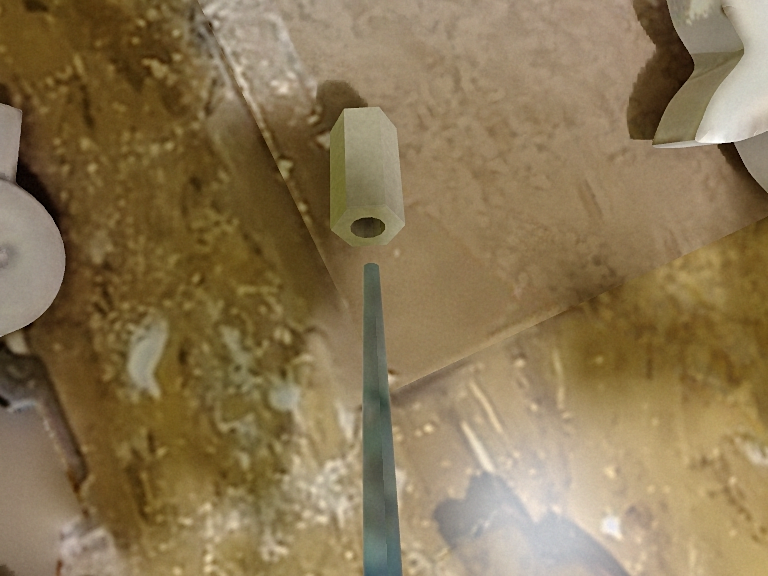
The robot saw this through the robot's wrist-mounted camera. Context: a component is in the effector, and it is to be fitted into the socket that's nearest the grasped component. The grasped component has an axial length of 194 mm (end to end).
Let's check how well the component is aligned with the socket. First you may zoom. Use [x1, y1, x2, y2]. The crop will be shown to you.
[200, 170, 480, 450]
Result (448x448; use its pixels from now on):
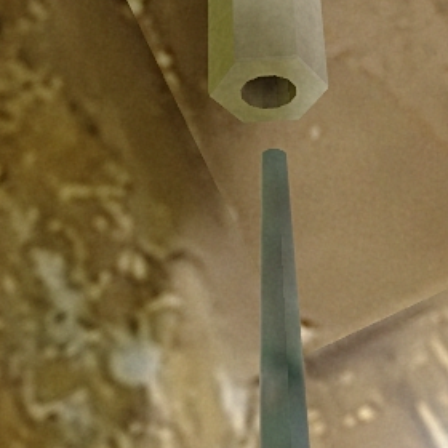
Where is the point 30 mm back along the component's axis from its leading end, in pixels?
[282, 371]
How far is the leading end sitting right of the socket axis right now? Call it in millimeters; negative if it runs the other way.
0
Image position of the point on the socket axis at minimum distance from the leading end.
[271, 163]
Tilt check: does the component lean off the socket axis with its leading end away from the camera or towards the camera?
away
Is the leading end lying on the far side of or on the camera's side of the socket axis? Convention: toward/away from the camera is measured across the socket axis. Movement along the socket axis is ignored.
camera's side
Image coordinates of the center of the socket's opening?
[268, 92]
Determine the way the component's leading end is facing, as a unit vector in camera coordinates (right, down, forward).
[-0.05, -0.85, 0.52]
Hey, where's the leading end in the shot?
[273, 155]
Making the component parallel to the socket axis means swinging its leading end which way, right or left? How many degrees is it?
0°
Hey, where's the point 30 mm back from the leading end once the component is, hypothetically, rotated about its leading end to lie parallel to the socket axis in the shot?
[284, 374]
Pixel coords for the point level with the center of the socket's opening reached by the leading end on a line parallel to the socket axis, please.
[270, 84]
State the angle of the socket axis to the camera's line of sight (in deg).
54°
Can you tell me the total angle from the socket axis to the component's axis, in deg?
2°
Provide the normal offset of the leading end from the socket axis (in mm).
2 mm
